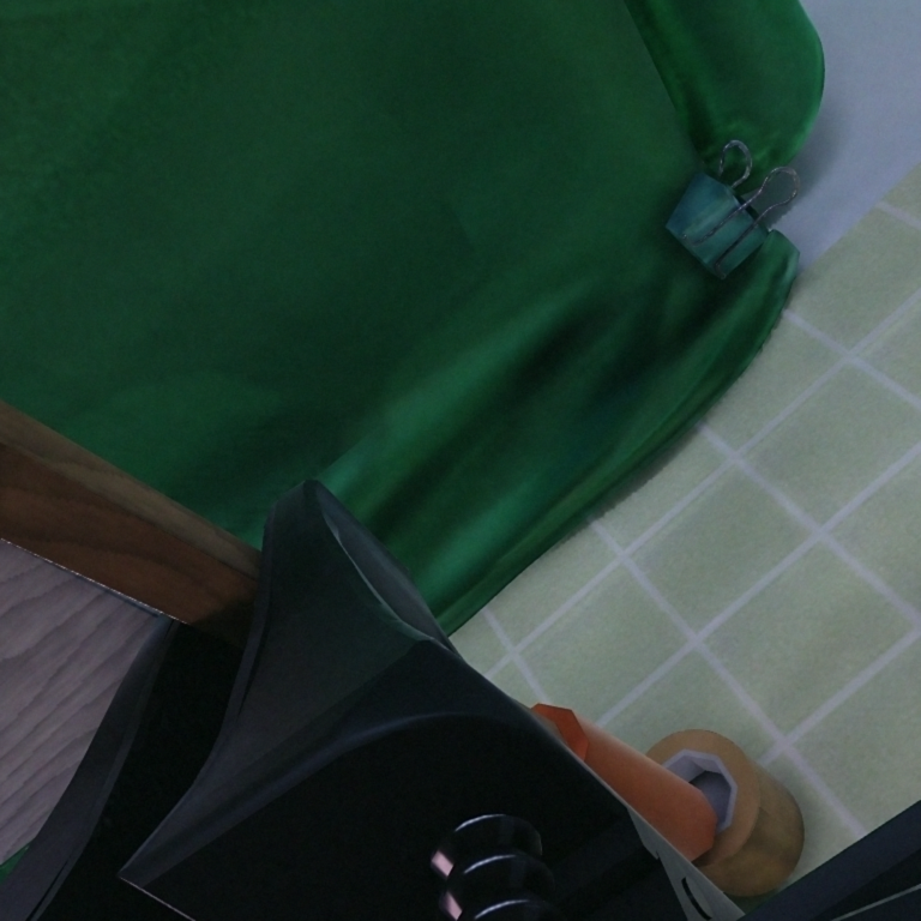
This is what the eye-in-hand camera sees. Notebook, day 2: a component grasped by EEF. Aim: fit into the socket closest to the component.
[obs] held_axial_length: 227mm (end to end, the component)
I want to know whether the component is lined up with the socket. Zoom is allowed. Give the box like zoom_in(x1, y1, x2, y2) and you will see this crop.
zoom_in(550, 681, 790, 921)
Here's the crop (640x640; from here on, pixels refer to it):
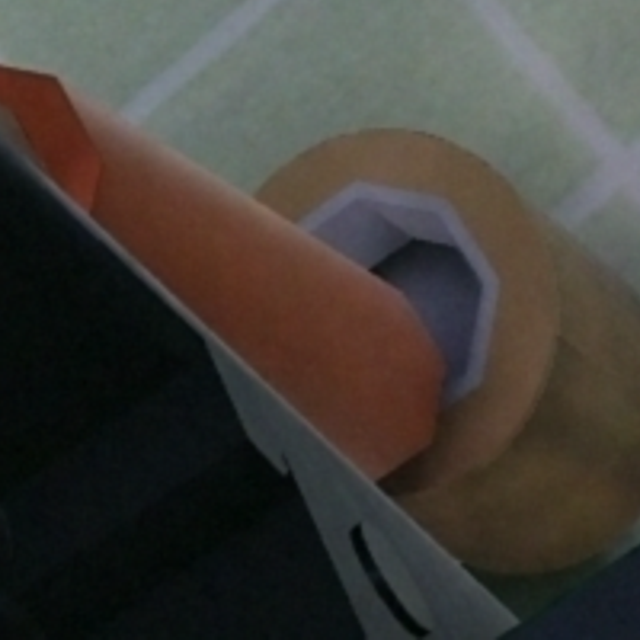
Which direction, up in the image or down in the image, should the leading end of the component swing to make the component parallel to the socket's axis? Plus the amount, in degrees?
Down, 4°
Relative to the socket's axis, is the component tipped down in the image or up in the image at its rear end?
Down
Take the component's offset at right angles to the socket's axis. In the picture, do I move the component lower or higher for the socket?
Move it higher in the picture.
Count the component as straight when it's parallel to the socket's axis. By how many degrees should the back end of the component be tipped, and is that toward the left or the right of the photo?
3°, toward the left.
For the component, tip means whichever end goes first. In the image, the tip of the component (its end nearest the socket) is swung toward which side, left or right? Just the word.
left
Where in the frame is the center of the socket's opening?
[376, 306]
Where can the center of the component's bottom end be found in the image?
[348, 379]
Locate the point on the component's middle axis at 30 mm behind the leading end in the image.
[223, 314]
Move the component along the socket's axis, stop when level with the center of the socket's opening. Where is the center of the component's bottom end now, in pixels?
[366, 390]
